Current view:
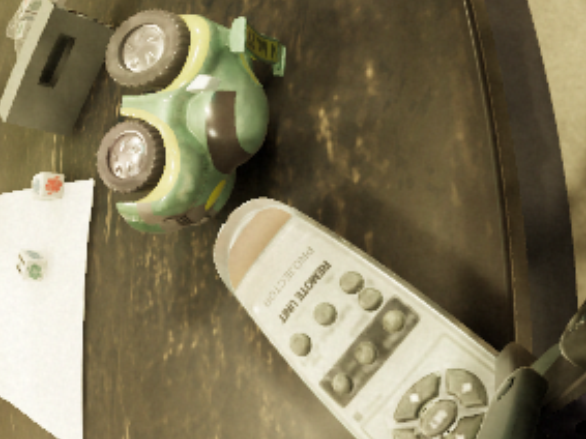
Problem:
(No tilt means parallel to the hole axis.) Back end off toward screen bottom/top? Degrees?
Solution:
Toward screen bottom, 7°
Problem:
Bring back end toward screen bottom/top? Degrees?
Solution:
Toward screen top, 7°
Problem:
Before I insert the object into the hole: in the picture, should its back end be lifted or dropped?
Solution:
Lifted
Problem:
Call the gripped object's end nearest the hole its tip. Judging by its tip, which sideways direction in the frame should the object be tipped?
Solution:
Right
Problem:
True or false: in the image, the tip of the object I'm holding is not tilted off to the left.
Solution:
False
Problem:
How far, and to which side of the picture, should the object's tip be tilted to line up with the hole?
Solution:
4° to the right
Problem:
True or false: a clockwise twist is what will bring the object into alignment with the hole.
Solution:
False
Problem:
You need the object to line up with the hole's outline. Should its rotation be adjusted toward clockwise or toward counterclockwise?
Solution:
It should be adjusted toward counterclockwise.
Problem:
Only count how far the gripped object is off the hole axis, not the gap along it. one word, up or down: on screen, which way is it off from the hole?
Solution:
down
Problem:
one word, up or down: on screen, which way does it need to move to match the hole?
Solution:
up
